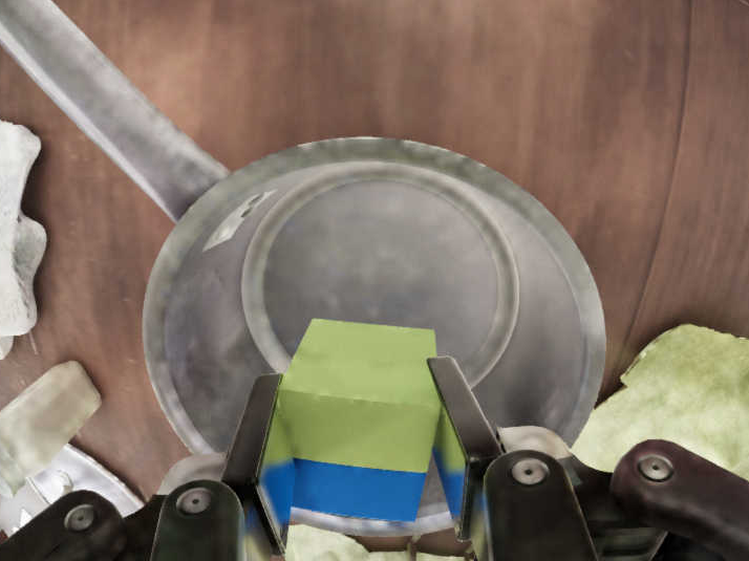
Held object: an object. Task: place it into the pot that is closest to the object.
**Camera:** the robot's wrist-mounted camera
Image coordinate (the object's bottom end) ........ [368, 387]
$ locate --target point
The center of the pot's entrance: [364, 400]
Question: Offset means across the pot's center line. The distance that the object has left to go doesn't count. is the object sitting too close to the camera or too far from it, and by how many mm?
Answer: too close to the camera, 10.5 mm
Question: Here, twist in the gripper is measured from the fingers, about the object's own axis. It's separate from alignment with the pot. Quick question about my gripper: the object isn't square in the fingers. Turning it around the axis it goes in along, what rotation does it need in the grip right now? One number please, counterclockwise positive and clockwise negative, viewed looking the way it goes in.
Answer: 8.0°
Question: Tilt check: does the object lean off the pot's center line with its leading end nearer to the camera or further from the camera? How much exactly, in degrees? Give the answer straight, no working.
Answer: further, 0.1 deg
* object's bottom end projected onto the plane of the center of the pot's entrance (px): [370, 372]
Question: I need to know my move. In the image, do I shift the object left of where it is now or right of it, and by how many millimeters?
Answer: Left of it, 0.6 mm
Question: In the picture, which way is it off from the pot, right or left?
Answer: right
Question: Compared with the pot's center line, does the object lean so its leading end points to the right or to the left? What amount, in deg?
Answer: right, 1.0 deg
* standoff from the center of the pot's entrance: 7.2 mm
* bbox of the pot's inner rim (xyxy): [151, 153, 594, 531]
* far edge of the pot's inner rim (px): [345, 529]
